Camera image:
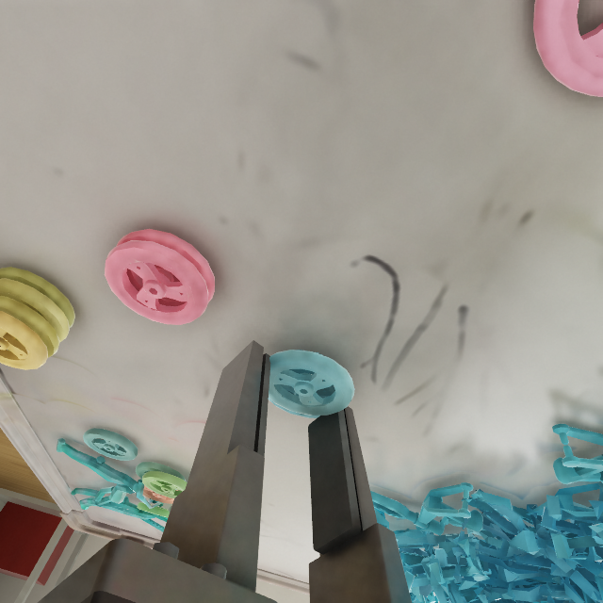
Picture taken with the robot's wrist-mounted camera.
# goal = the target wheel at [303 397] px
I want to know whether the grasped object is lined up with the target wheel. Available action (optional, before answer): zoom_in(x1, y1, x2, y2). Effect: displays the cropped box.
zoom_in(240, 280, 430, 470)
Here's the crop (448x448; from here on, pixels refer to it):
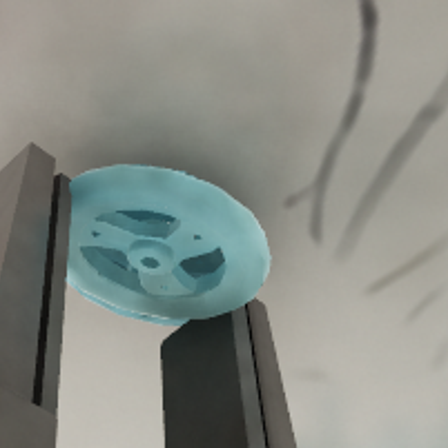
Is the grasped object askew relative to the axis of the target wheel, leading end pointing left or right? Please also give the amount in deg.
0°
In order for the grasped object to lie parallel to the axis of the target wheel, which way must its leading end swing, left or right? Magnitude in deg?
0°
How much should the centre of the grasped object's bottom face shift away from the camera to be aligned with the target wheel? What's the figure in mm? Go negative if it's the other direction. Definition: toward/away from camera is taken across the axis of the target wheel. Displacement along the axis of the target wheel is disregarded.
12
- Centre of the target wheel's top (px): (149, 275)
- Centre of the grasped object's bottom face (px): (157, 231)
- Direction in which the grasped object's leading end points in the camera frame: [0.20, -0.69, 0.70]
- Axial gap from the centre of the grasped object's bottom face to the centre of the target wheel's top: 1 mm
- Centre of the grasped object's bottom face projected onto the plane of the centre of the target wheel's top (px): (158, 227)
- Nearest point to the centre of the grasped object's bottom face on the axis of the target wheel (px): (148, 280)
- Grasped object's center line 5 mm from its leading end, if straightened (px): (150, 262)
